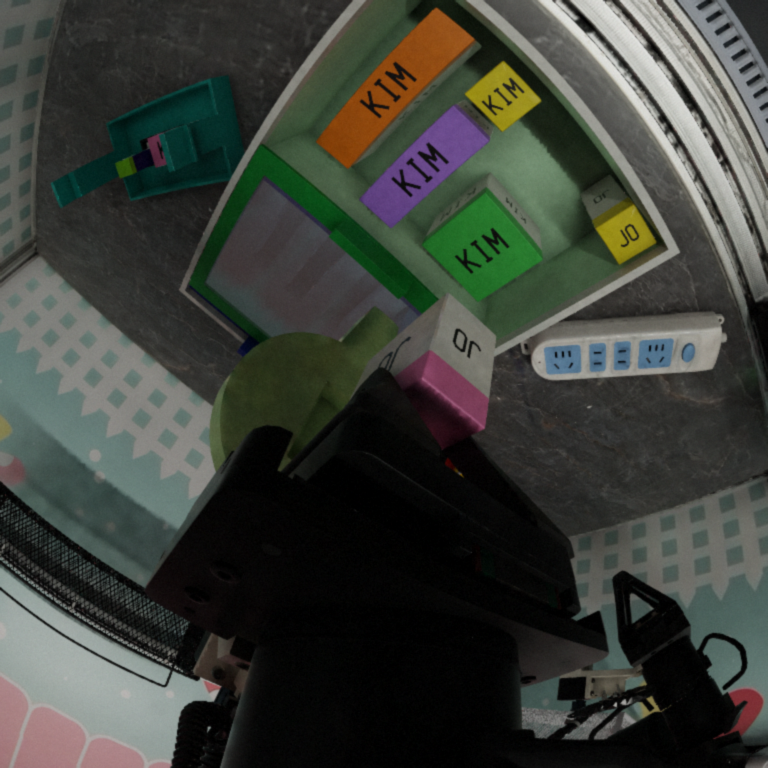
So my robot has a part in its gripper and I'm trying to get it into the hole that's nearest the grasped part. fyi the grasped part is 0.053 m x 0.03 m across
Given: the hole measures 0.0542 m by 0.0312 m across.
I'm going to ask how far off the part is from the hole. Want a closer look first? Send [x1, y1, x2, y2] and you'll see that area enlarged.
[230, 310, 500, 580]
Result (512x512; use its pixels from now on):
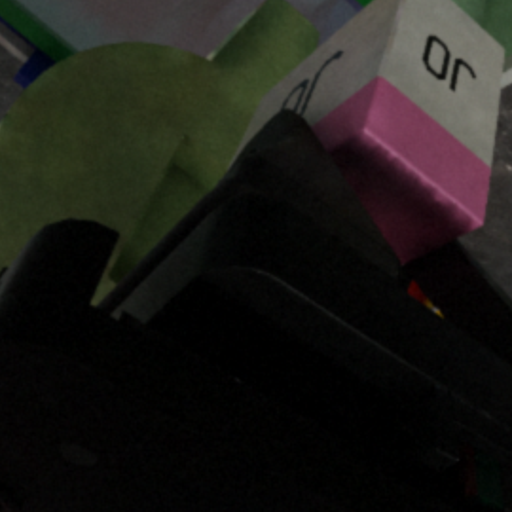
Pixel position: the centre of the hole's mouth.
(190, 232)
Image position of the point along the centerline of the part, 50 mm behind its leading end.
(413, 105)
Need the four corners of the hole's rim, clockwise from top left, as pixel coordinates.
(184, 133), (260, 193), (198, 339), (107, 277)
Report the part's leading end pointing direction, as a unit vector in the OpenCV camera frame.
[-0.58, 0.44, 0.69]
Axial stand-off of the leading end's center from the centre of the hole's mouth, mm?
37 mm
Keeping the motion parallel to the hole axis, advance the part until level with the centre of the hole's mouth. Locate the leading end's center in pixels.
(196, 242)
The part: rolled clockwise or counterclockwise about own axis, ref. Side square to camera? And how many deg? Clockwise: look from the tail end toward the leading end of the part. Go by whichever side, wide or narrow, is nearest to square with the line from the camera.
counterclockwise, 26°
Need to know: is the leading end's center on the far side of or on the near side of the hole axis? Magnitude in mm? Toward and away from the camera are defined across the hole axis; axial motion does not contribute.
0 mm
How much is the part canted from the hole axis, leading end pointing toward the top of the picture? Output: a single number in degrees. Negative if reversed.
-4
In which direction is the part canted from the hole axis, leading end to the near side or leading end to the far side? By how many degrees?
far side, 1°
